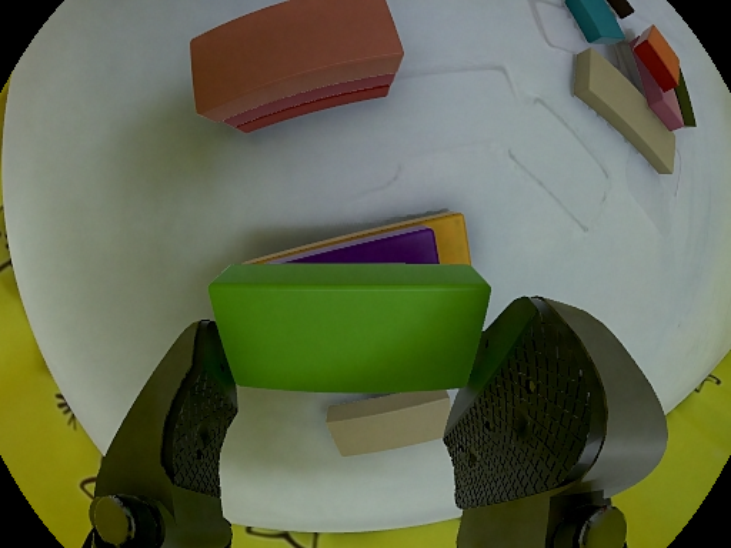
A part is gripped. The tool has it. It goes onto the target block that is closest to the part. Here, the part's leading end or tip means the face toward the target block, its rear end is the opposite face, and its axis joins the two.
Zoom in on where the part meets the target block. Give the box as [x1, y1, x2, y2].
[190, 90, 570, 470]
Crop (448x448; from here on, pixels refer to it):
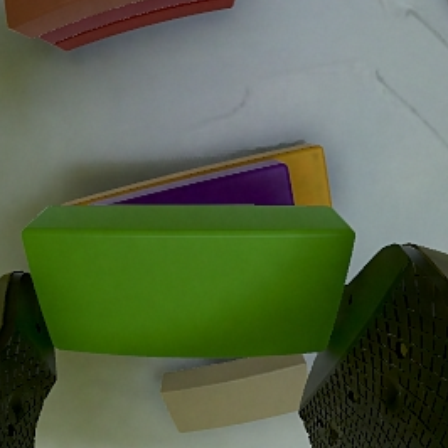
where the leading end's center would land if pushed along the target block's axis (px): (190, 238)
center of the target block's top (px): (190, 240)
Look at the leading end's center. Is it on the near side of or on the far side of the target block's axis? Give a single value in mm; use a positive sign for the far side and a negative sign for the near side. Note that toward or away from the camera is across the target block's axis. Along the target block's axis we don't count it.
-0.5
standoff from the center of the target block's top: 19.5 mm
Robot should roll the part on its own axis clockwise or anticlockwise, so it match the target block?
anticlockwise
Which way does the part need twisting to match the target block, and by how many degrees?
Counterclockwise, 13°
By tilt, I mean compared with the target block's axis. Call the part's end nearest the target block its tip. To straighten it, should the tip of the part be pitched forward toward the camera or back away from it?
The tip should be pitched back away from the camera.
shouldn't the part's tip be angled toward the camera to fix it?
no
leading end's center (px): (188, 268)
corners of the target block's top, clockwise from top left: (71, 213), (289, 161), (305, 264), (105, 306)
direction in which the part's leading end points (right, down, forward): [-0.01, -0.39, 0.92]
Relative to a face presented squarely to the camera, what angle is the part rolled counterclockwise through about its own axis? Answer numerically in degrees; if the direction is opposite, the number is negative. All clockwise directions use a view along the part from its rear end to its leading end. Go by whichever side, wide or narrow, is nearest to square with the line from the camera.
4
